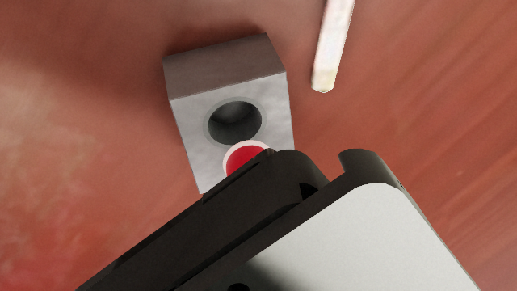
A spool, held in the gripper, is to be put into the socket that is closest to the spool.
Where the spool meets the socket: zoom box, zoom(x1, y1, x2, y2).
zoom(160, 60, 310, 210)
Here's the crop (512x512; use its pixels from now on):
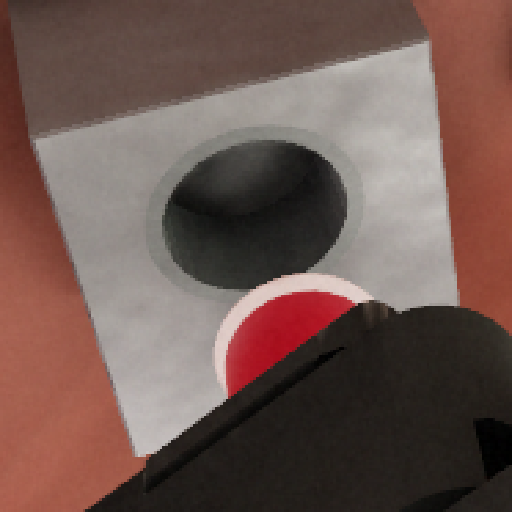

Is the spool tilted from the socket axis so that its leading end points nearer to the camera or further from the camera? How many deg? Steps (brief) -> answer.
Leading end at (302,347)
10 mm back along its center line: (313,393)
If it were straight, that would be at (320,401)
The difference has a component of 9.1 px nearer to the camera
At about 5.67 px/mm, that's 9.1 / 5.67 = 1.6 mm
Its back end leans asin(1.6 / 10) = 9° that way, so its leading end points further from the camera
So: 9° further

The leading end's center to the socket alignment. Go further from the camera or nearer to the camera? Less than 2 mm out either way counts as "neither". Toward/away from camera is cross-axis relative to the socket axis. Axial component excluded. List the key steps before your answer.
Leading end at (302,347), socket at (256,218)
Gap along the axis ≈ 18.3 mm
Pushed straight in, it lands at (273,257)
Its miss has a component of 42.9 px further from the camera
Scale that way ≈ 5.71 px/mm
Offset = 42.9 / 5.71 = 7.5 mm
So: Nearer

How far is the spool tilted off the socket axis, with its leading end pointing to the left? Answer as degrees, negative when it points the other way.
-3
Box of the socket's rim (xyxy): [162, 140, 347, 290]
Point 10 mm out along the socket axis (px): (271,265)
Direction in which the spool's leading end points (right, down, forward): [-0.15, -0.53, 0.83]
